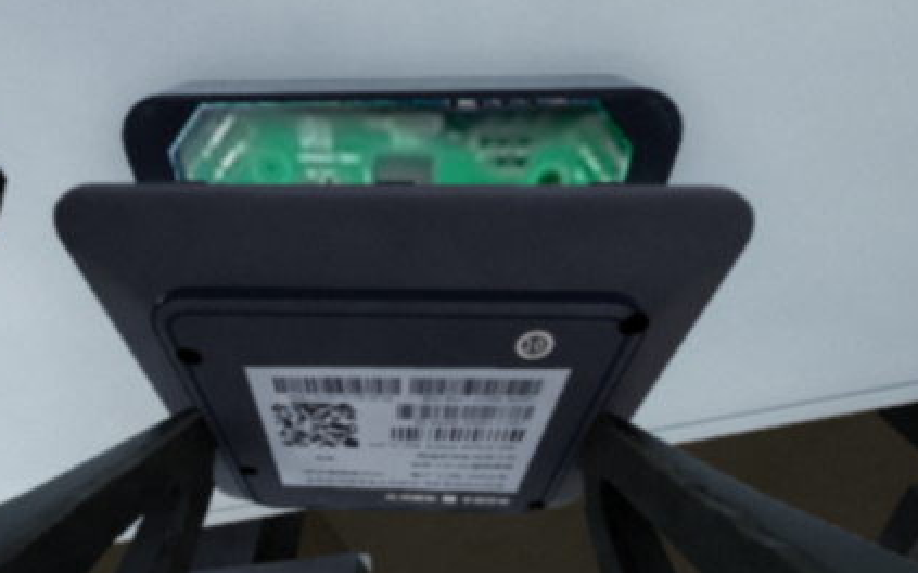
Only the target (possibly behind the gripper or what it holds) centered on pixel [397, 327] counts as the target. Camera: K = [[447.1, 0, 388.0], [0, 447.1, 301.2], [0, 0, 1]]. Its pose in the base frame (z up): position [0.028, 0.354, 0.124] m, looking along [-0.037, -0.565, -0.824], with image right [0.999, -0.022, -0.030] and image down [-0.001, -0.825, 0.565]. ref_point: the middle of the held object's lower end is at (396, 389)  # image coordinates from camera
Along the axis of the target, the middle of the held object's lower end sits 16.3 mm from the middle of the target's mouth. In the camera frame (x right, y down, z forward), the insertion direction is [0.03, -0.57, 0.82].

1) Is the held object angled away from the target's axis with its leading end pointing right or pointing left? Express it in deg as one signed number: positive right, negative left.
0
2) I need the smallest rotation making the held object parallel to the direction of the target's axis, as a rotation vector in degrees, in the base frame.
[-9, 0, 0]
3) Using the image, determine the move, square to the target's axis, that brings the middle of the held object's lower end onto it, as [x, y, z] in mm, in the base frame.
[0.2, 5.2, 0.0]
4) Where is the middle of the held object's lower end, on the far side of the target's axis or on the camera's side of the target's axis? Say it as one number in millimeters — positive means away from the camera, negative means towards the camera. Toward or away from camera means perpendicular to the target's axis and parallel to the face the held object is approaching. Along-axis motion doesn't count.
5.2
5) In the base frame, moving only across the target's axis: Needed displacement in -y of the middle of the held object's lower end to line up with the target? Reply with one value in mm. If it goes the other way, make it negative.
-5.2
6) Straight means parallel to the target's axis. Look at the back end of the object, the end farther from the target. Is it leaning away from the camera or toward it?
Away
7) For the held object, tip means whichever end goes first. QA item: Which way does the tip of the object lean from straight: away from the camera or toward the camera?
The tip leans 9° toward the camera.
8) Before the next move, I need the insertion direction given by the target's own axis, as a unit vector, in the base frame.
[0.00, 0.00, -1.00]
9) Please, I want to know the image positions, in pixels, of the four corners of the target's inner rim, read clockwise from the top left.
(113, 104), (690, 94), (568, 462), (234, 458)
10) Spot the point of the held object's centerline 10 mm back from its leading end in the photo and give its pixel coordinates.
(395, 427)
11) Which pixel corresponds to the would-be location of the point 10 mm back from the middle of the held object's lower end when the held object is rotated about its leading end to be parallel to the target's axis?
(395, 423)
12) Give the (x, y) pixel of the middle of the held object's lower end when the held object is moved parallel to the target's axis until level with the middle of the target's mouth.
(397, 343)
